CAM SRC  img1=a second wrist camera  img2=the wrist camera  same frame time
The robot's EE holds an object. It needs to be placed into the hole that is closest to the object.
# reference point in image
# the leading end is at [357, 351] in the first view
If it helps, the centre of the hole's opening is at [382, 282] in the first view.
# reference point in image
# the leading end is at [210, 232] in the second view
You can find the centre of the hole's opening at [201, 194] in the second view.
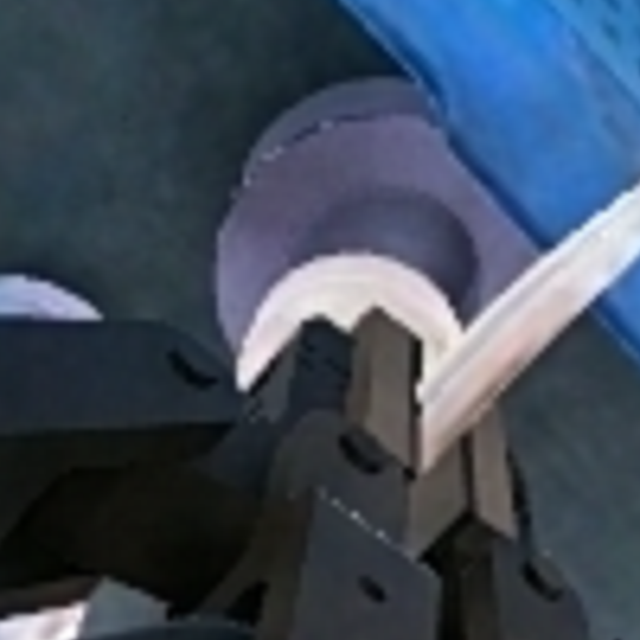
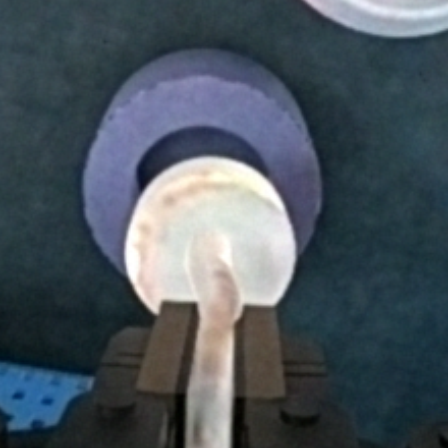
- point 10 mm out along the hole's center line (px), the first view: [382, 300]
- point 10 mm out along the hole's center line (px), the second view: [200, 209]
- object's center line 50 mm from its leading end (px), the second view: [210, 321]
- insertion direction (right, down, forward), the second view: [-0.05, -0.29, 0.95]
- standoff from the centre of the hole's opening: 31.7 mm
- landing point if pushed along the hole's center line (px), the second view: [211, 182]
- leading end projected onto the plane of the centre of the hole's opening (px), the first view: [360, 287]
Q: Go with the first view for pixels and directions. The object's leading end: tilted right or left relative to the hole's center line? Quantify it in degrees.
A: right, 3.5°
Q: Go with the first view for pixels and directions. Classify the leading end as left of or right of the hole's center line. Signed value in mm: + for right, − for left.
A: -3.5
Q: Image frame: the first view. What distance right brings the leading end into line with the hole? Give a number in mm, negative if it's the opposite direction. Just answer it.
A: 3.5
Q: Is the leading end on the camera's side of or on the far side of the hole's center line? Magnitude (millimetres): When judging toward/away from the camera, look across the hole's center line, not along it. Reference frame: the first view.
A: far side, 1.1 mm
